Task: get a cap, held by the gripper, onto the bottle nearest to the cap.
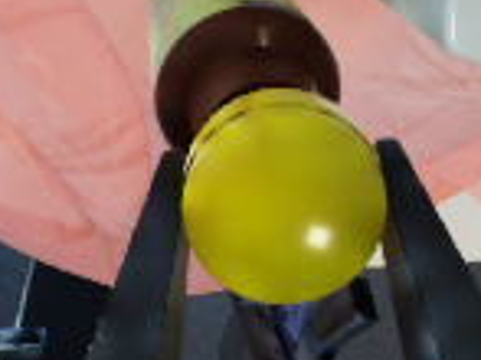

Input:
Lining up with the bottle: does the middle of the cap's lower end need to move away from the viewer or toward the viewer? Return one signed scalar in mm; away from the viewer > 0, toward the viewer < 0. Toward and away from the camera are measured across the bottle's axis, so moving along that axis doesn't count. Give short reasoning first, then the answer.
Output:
Leading end at (280, 179), bottle at (269, 145)
Gap along the axis ≈ 10.5 mm
Pushed straight on, it lands at (271, 154)
Its miss has a component of 9.8 px away from the viewer
Scale that way ≈ 3.92 px/mm
Offset = 9.8 / 3.92 = 2.5 mm
Answer: -2.5
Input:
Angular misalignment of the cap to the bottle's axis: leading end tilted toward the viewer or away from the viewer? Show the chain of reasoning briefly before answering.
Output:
If it were straight, the cap would be seen about 34° from end-on
It's seen about 24° from end-on
Its back end leans 34 - 24 = 10° toward the viewer, so its leading end points away from the viewer
Answer: Away
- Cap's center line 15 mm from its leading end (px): (285, 213)
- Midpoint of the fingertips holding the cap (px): (270, 151)
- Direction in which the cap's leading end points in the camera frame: [-0.01, -0.16, 0.99]
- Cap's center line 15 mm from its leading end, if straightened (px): (297, 222)
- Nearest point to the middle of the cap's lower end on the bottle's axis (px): (278, 169)
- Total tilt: 12°
